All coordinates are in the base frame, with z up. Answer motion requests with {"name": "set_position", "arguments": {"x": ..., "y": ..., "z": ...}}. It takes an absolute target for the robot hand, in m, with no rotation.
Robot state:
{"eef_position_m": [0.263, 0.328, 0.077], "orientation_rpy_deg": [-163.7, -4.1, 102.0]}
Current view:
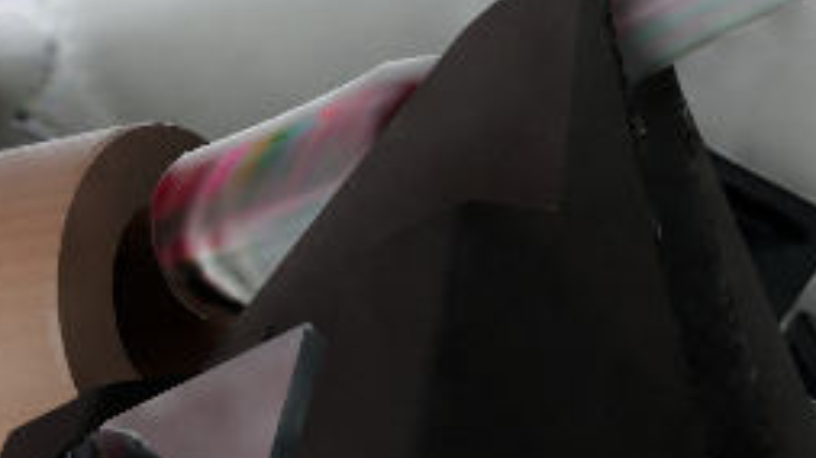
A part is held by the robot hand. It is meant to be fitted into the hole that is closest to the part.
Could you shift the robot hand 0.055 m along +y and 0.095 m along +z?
{"name": "set_position", "arguments": {"x": 0.263, "y": 0.383, "z": 0.172}}
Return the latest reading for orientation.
[-163.7, -4.1, 102.0]
